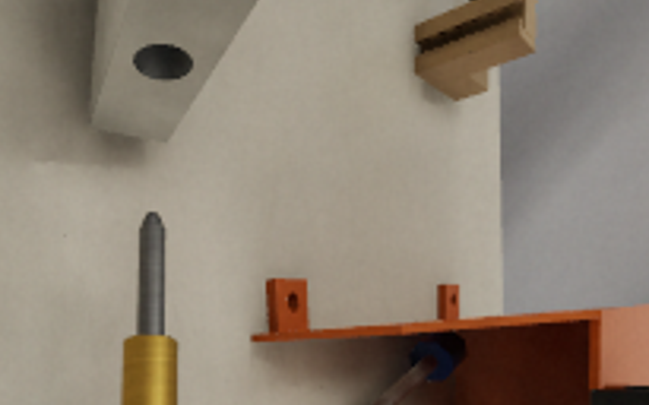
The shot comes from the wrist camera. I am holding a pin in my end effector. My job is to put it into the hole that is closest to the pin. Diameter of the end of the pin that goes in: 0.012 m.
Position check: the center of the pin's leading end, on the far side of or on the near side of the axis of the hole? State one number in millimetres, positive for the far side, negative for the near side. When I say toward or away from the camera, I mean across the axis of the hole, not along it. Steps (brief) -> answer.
Leading end at x=152, y=214, hole at x=163, y=63
Gap along the axis ≈ 34.1 mm
Pushed straight in, it lands at x=163, y=63
Its miss has a component of 0.1 px to the far side
Scale that way ≈ 2.71 px/mm
Offset = 0.1 / 2.71 = 0.0 mm
=> 0.0
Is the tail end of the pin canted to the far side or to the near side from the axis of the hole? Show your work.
If it were straight, the pin would be seen about 71° from end-on
It's seen about 62° from end-on
Its tail end leans 71 - 62 = 9° to the near side, so its leading end points to the far side
=> Near side
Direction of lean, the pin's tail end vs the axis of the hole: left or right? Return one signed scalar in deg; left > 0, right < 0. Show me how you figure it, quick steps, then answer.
Leading end at x=152, y=214
30 mm back along its center line: x=150, y=345
If it were straight, that would be at x=143, y=348
The difference has a component of 7.0 px right
At about 4.59 px/mm, that's 7.0 / 4.59 = 1.5 mm
Its tail end leans asin(1.5 / 30) = 3° that way, so its leading end points left
=> -3
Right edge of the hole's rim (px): x=192, y=65
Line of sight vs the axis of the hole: 58 degrees
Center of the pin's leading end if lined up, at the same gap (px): x=152, y=214
